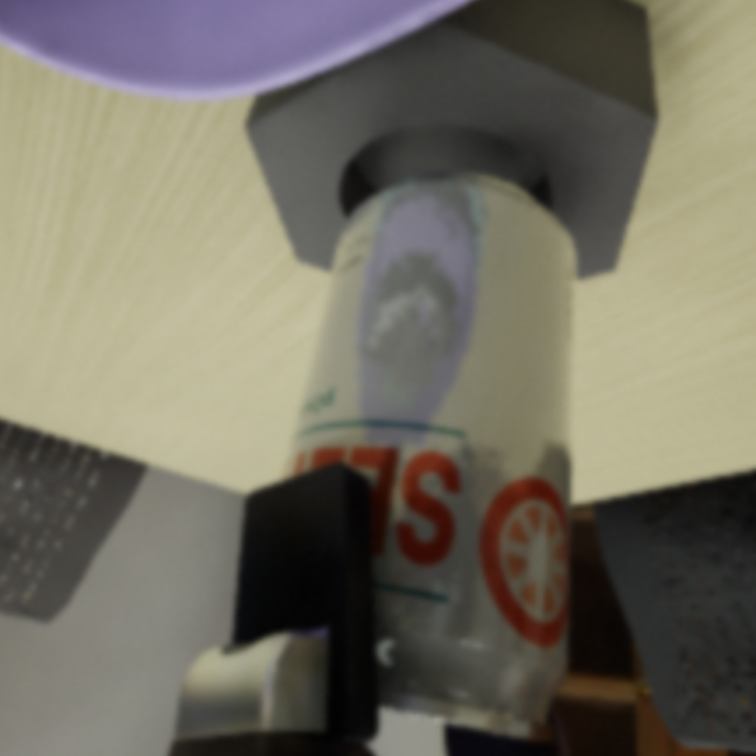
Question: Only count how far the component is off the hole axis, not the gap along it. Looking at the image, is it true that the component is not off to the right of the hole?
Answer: No

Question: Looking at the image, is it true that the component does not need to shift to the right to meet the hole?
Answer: Yes

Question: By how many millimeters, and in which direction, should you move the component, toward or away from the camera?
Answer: 8 mm away from the camera
